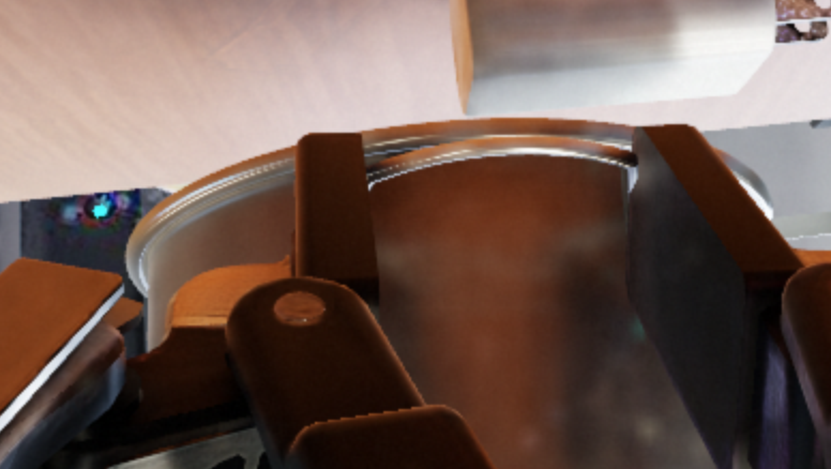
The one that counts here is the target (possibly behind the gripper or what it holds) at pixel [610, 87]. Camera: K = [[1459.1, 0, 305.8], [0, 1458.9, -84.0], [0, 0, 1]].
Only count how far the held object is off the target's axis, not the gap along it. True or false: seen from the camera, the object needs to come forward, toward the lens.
False
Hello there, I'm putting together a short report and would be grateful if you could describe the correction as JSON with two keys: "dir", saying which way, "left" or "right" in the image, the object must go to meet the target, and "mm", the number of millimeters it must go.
{"dir": "right", "mm": 28.9}
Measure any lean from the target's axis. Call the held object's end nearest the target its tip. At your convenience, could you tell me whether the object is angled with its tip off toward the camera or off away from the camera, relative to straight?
Away
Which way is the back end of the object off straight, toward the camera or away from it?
Toward the camera, by 9°.
